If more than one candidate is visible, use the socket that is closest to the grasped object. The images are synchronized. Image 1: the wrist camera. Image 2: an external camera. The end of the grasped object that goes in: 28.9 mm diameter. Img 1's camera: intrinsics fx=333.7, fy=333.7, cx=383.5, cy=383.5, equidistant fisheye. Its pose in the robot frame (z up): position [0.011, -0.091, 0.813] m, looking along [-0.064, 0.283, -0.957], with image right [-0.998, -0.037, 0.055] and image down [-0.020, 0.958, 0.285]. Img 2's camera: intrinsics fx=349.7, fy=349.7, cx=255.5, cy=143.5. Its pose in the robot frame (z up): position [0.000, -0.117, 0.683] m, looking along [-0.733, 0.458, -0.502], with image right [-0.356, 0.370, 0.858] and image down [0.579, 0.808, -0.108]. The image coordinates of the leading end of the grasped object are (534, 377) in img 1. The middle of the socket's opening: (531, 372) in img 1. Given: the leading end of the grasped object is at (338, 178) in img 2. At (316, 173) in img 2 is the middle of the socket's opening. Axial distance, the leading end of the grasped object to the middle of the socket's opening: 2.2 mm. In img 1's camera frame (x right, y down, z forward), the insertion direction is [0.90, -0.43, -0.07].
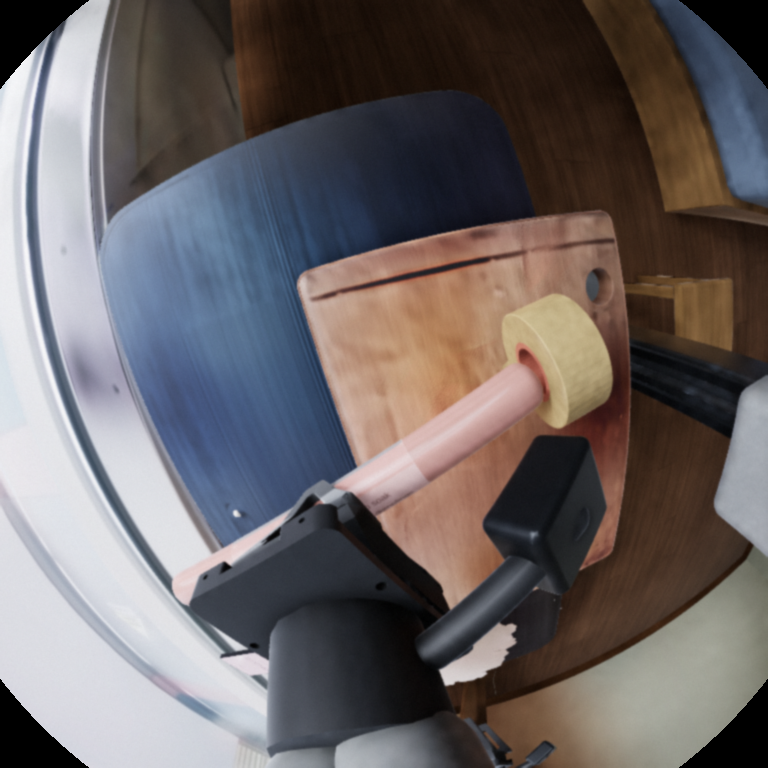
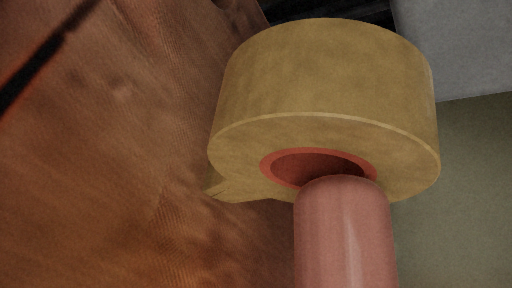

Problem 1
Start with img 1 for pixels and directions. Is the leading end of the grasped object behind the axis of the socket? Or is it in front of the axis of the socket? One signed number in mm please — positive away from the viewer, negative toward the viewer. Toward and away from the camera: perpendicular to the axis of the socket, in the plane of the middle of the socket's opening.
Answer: -7
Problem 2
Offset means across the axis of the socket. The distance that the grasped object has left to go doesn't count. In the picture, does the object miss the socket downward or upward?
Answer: It misses downward in the picture.
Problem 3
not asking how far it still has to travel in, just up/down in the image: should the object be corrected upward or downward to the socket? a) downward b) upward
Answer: b
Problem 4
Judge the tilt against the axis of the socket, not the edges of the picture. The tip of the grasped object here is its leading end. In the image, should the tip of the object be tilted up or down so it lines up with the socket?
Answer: down
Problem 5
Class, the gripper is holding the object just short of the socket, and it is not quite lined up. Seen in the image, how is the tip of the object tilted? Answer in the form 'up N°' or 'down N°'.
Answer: up 9°
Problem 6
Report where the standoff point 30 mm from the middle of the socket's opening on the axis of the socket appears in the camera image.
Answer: (488, 394)
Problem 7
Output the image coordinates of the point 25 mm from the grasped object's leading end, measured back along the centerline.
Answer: (500, 402)
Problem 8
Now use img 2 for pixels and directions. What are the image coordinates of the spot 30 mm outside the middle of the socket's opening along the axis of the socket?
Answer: (309, 266)
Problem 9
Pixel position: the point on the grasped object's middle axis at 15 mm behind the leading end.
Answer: (341, 225)
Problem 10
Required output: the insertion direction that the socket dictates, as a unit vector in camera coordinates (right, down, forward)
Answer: [0.15, -0.89, 0.44]
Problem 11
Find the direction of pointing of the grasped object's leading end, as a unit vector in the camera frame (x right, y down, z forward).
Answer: [0.02, -0.93, 0.35]
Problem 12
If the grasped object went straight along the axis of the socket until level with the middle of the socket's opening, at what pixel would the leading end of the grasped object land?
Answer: (338, 171)
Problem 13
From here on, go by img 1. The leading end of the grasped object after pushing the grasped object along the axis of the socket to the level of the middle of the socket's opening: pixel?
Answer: (537, 375)
